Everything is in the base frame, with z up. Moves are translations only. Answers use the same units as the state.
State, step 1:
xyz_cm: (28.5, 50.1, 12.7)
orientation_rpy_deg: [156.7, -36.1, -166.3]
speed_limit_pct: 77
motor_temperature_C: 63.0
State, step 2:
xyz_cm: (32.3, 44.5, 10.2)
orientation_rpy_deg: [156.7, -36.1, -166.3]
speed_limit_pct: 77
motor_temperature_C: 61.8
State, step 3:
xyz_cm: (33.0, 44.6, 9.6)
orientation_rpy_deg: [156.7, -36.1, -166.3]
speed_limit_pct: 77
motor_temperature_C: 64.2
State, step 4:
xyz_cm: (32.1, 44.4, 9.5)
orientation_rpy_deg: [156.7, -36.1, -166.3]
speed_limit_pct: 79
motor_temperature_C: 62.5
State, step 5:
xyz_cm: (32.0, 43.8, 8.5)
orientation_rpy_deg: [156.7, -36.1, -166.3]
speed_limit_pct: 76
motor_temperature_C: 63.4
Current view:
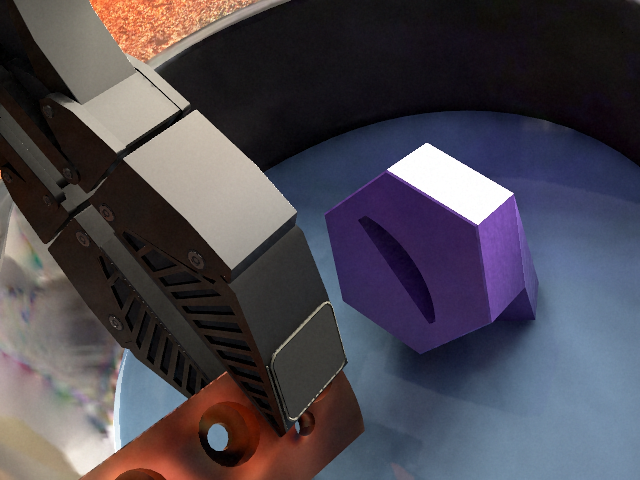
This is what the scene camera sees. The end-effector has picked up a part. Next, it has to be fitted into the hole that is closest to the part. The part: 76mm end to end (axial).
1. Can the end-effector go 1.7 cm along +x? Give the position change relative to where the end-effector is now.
(1.7, 0.0, 0.0)
